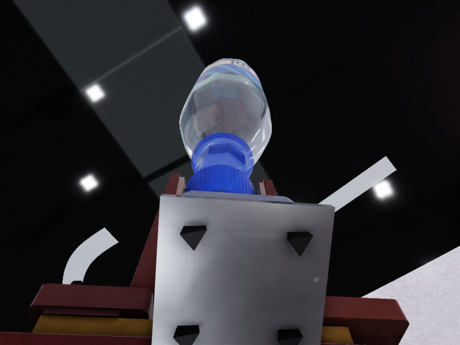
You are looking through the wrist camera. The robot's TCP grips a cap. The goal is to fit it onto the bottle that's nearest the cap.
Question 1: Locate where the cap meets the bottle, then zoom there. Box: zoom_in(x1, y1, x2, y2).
zoom_in(170, 130, 290, 250)
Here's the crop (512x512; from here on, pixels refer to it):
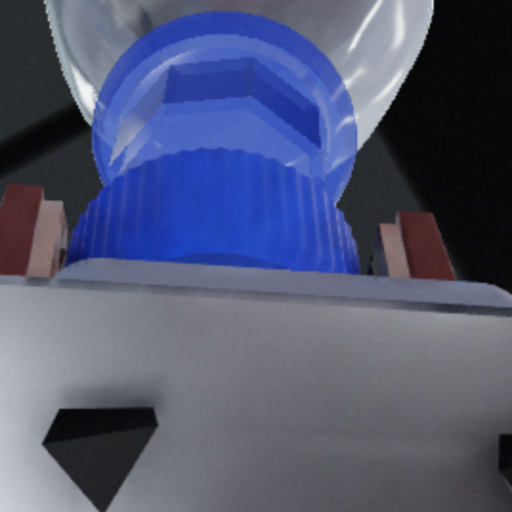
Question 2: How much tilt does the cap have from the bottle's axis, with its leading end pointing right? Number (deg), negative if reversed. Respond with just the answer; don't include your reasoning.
-3.3
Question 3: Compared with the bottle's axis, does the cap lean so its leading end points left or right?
Left
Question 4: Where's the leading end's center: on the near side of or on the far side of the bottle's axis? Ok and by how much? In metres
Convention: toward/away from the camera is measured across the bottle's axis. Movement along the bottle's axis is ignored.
0.0030 m to the far side
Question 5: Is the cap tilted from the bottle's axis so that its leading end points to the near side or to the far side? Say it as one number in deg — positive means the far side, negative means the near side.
-6.5
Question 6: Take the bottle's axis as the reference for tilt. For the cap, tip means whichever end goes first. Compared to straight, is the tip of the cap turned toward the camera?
Yes
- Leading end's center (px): [212, 273]
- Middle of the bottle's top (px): [219, 198]
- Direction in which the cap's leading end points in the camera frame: [-0.03, -0.52, 0.85]
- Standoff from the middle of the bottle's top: 0.0120 m
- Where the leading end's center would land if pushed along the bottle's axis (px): [217, 222]
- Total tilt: 7.3°
